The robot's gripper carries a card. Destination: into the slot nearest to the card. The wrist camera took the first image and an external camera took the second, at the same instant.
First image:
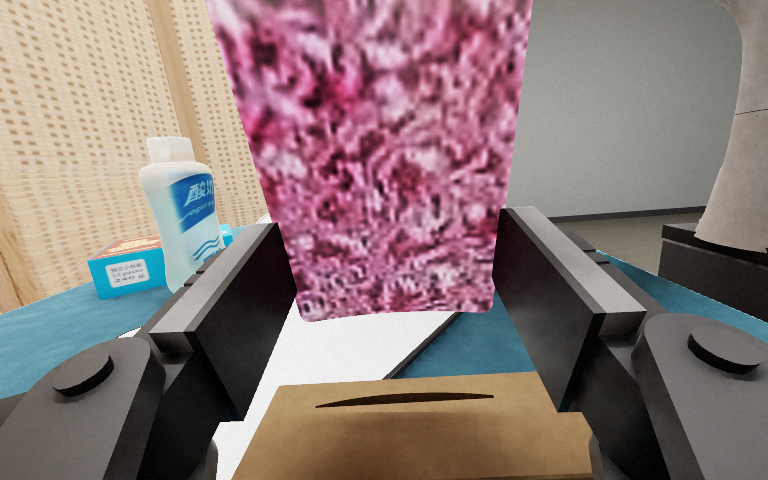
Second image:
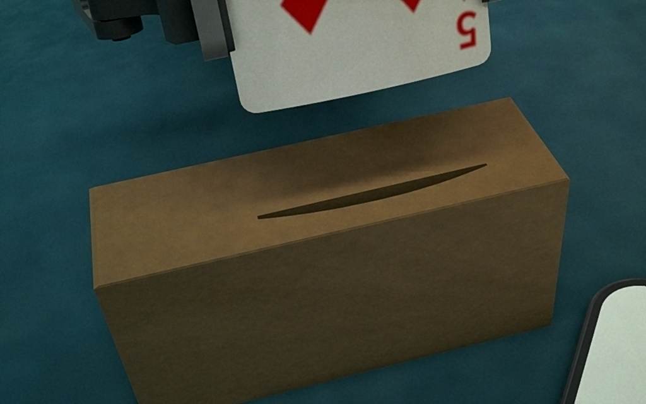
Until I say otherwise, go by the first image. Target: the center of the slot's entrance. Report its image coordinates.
[403, 398]
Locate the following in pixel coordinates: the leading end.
[395, 315]
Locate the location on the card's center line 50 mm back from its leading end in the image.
[382, 143]
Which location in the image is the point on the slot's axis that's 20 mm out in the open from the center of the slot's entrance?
[399, 343]
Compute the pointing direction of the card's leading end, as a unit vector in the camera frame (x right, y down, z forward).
[0.08, 0.86, 0.50]
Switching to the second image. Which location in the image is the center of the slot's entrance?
[375, 194]
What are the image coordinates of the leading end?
[370, 89]
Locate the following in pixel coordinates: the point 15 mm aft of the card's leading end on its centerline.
[361, 20]
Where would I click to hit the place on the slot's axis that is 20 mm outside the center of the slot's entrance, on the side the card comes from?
[371, 126]
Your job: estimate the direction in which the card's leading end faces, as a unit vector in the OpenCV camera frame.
[0.16, 0.89, 0.42]
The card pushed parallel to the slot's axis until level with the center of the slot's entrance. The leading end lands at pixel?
[377, 193]
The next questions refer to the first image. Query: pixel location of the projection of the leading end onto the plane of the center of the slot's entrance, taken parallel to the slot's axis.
[402, 398]
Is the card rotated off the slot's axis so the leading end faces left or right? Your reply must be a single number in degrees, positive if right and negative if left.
0.0
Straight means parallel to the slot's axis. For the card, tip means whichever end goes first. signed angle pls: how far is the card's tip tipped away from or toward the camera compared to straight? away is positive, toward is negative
+16.4°
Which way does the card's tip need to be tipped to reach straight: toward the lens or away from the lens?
Toward the lens, by 16.4°.
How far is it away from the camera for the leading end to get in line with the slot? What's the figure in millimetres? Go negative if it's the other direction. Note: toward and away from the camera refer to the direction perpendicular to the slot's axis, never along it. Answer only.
0.2
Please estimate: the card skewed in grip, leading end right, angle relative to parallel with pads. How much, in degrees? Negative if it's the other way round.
0.1
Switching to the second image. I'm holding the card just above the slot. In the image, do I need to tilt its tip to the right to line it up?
No
